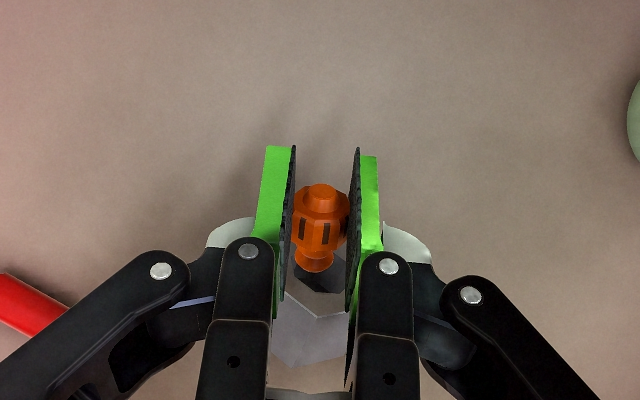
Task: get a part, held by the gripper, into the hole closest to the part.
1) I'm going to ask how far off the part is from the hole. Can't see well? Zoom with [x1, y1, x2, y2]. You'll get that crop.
[190, 150, 390, 350]
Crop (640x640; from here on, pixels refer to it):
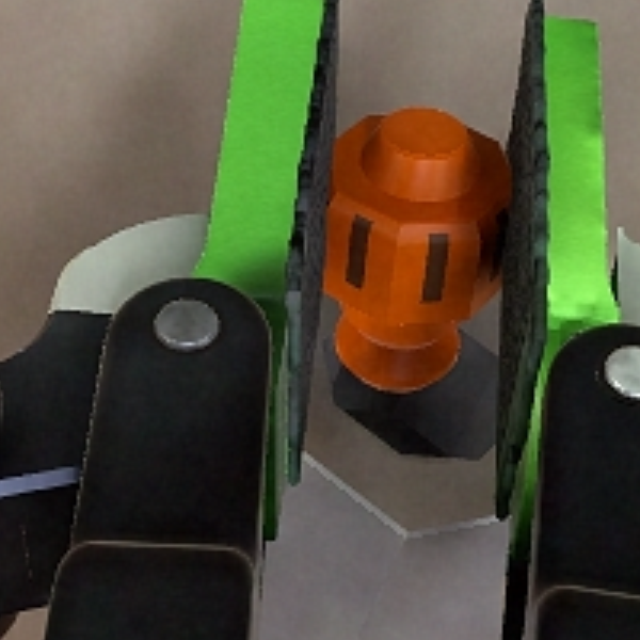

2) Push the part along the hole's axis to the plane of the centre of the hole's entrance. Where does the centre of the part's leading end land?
[367, 421]

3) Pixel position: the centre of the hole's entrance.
[421, 380]

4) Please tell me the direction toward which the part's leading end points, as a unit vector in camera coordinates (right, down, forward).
[-0.10, 0.80, 0.59]

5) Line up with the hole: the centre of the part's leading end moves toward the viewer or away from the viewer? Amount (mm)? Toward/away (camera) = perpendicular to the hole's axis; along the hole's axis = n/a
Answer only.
10 mm away

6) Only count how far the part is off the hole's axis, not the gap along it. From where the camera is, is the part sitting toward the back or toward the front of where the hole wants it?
front

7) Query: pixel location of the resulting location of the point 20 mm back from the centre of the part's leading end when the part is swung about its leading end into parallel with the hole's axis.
[457, 222]

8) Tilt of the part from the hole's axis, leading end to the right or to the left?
Right

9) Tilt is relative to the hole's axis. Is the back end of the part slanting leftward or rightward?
It slants leftward.
